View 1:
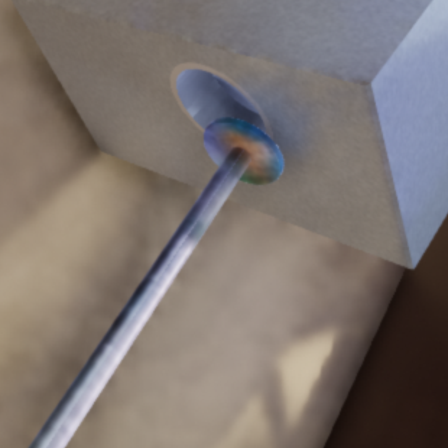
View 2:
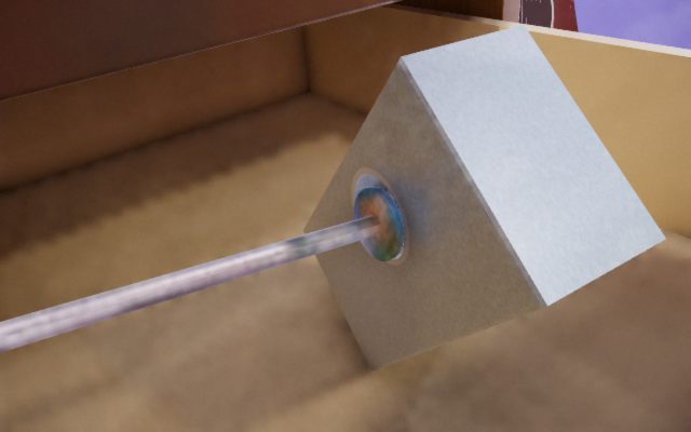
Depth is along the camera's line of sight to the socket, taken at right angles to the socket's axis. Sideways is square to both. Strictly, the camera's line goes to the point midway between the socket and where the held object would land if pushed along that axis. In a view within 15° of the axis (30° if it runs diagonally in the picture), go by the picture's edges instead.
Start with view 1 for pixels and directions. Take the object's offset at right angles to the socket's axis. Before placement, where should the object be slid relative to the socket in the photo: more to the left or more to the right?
It should be slid more to the left.
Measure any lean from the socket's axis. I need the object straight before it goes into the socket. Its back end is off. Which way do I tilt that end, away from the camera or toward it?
Away from the camera.
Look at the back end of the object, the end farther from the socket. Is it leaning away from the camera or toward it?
Toward it
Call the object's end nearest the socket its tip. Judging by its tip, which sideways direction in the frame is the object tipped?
Left
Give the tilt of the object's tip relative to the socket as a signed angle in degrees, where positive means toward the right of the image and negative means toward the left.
-4°
